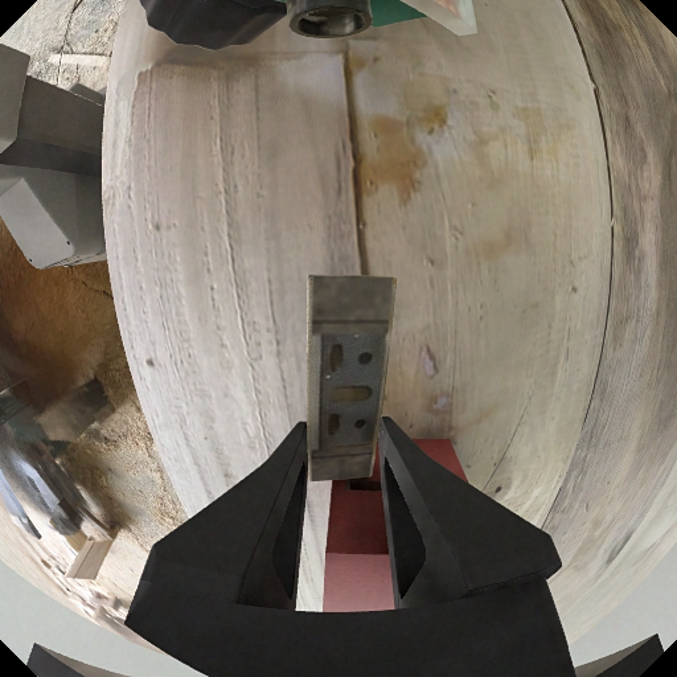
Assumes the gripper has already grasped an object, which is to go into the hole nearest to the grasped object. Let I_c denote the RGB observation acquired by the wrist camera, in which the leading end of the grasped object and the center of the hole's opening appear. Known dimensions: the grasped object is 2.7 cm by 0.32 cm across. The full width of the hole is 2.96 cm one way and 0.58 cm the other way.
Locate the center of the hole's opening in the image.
[385, 486]

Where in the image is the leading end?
[340, 477]

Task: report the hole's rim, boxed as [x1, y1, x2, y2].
[350, 480, 421, 491]

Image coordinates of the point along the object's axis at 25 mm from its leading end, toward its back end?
[343, 431]

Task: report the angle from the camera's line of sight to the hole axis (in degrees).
46

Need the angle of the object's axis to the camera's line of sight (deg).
44

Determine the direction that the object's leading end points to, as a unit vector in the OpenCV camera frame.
[-0.05, 0.93, 0.36]

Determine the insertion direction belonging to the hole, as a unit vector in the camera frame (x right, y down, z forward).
[-0.05, 0.95, 0.30]

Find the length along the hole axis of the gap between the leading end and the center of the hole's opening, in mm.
1

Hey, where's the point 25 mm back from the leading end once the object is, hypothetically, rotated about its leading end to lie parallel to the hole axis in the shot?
[343, 429]

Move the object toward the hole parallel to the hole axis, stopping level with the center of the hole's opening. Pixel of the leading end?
[339, 479]

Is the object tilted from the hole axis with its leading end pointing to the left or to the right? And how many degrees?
0°

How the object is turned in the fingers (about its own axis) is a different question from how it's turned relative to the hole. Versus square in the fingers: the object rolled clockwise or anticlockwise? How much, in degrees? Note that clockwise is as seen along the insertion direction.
9° anticlockwise

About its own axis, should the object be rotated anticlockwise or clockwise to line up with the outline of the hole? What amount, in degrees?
12° clockwise

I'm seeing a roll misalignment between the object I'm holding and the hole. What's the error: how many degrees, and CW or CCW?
12° CCW

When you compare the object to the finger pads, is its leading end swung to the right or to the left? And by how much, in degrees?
3° left

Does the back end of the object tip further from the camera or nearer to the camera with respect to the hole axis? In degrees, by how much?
4° nearer

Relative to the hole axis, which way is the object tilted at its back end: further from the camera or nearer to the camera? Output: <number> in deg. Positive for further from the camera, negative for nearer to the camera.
-4

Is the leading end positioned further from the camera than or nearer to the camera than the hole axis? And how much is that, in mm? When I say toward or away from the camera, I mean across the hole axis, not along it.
1 mm further
